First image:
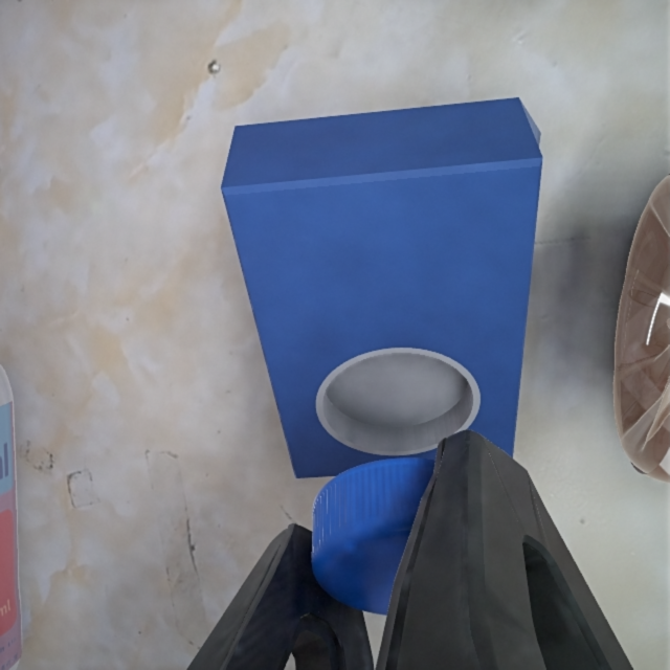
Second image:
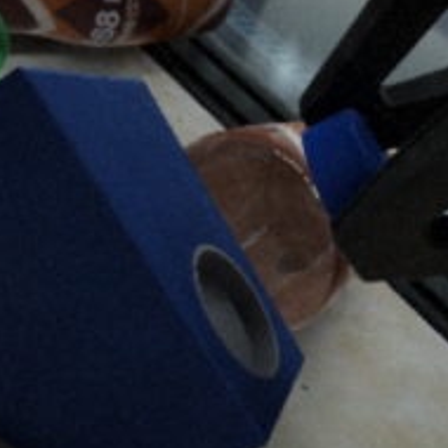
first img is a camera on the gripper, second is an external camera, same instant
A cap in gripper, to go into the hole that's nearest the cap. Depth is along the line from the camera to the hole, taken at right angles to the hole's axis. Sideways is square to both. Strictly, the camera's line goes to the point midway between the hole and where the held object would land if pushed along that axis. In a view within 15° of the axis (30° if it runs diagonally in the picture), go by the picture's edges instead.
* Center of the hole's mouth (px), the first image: (397, 405)
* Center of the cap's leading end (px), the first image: (406, 512)
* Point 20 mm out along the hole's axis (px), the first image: (403, 489)
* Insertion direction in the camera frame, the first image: [0.01, -0.69, 0.72]
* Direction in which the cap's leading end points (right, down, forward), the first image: [0.03, -0.70, 0.71]
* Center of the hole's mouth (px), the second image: (239, 312)
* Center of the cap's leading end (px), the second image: (338, 201)
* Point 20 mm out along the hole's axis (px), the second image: (315, 274)
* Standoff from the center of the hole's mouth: 31.8 mm
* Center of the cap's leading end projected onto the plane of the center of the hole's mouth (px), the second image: (212, 267)
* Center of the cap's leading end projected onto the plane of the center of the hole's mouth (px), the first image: (395, 367)
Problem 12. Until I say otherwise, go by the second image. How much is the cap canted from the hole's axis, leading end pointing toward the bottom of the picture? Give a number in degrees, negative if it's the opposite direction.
-1
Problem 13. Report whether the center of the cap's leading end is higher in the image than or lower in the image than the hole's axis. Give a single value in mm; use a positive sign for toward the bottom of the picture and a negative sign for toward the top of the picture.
-11.1
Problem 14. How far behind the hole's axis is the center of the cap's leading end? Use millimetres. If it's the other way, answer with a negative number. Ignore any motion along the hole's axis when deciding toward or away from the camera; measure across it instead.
-1.0
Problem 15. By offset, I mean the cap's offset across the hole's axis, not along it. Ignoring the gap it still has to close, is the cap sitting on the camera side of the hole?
Yes
